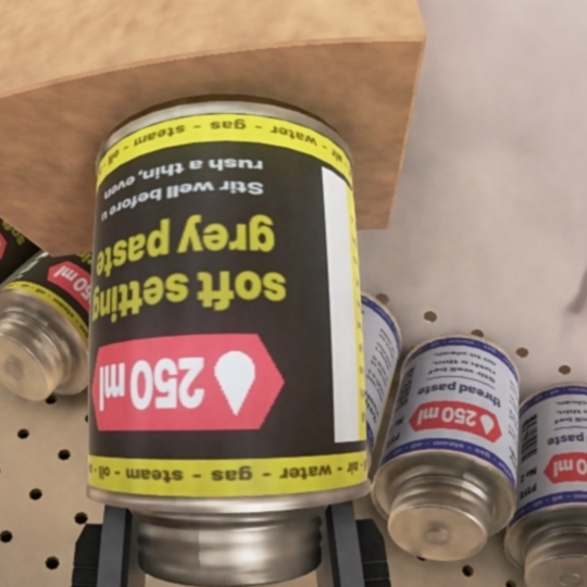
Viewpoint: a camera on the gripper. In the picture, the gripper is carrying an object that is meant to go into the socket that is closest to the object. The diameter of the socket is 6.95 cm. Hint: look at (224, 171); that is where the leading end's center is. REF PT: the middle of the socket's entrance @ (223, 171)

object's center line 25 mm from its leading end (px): (225, 262)
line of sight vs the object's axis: 63 degrees
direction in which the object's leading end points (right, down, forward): [-0.02, -0.99, 0.12]

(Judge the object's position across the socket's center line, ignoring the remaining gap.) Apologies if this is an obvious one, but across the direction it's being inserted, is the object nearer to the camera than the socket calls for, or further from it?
nearer
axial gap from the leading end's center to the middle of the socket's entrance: 5.4 mm
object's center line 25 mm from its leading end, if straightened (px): (224, 260)

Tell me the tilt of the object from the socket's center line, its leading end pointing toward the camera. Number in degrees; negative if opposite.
3

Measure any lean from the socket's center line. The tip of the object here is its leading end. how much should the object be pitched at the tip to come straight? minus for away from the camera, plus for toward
-3°
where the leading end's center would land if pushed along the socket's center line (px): (224, 154)

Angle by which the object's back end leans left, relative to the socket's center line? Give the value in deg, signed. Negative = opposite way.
0
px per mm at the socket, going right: 3.6
